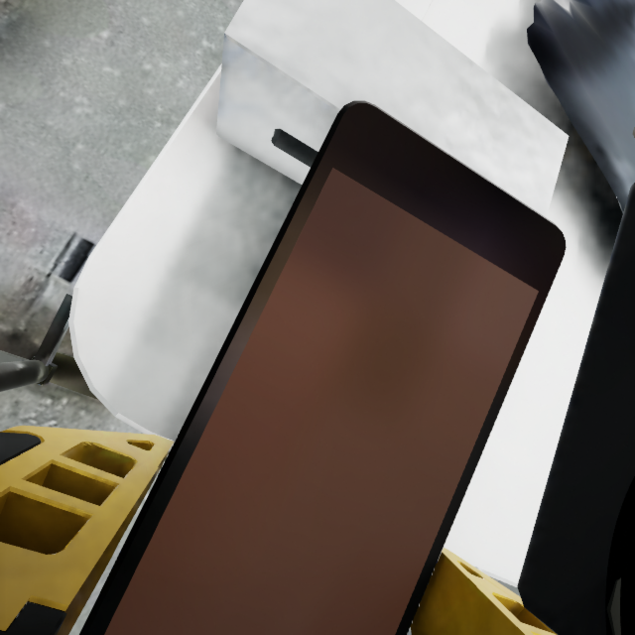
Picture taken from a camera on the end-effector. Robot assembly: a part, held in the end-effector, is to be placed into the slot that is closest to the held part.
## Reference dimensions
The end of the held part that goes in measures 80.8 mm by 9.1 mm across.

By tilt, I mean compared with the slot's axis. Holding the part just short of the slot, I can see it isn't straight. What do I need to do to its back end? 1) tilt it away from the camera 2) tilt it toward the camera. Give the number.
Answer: 2
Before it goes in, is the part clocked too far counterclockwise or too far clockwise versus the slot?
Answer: counterclockwise
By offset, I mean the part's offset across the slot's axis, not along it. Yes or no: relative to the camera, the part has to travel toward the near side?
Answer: No
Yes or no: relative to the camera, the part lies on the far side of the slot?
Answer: No
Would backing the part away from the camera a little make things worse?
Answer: No
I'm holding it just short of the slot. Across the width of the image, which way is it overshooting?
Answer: To the right.
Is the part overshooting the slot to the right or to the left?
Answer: right
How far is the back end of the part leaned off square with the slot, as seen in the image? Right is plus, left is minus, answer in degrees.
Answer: -4°
